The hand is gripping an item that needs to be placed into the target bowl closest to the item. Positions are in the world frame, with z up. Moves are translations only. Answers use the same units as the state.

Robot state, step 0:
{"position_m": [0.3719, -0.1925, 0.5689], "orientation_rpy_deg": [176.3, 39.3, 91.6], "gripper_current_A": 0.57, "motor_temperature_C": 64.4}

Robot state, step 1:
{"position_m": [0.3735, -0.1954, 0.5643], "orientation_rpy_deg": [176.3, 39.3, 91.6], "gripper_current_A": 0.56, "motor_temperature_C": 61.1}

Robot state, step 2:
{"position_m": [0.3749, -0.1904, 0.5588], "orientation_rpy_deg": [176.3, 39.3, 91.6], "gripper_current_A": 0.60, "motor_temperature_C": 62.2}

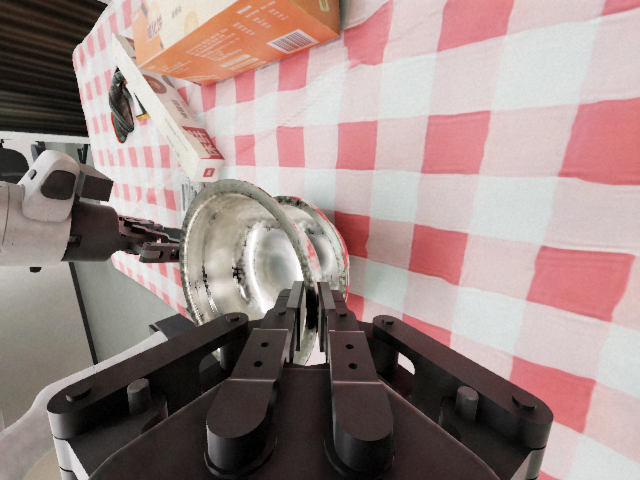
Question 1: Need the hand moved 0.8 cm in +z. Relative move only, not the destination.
[0.0000, 0.0000, 0.0080]
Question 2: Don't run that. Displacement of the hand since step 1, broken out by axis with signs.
[0.0014, 0.0050, -0.0055]
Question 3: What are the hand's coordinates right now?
[0.3749, -0.1904, 0.5588]
